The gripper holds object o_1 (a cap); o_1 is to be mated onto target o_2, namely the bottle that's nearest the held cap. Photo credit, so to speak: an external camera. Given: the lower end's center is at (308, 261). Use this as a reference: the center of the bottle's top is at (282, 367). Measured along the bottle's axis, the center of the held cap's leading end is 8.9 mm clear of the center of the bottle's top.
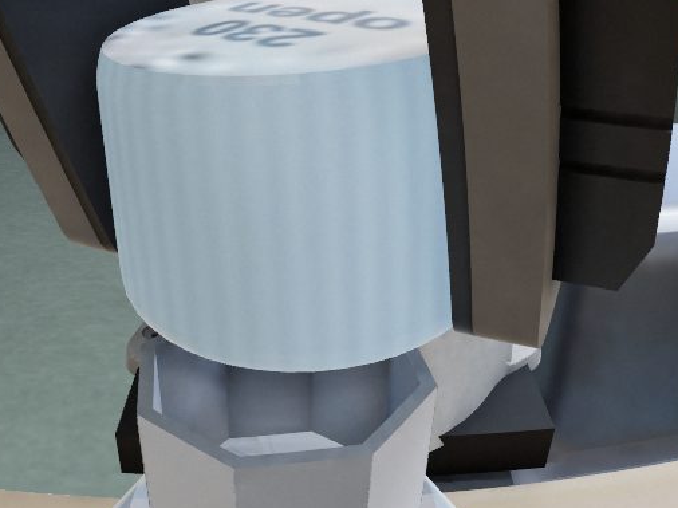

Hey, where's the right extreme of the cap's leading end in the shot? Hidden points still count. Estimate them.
(488, 248)
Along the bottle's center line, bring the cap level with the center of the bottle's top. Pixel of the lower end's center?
(307, 341)
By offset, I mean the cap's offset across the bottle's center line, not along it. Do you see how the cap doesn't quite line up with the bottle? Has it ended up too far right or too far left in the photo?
It's ended up too far right.
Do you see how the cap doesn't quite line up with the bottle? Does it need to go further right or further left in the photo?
It needs to go further left.
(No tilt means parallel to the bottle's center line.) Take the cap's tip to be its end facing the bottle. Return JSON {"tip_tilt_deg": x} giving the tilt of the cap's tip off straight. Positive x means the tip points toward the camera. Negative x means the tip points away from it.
{"tip_tilt_deg": -3}
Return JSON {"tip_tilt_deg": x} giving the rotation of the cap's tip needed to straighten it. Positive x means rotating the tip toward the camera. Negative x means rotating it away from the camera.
{"tip_tilt_deg": 3}
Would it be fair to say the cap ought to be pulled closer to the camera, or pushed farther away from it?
pulled
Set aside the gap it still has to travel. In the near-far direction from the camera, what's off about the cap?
It's too far from the camera.
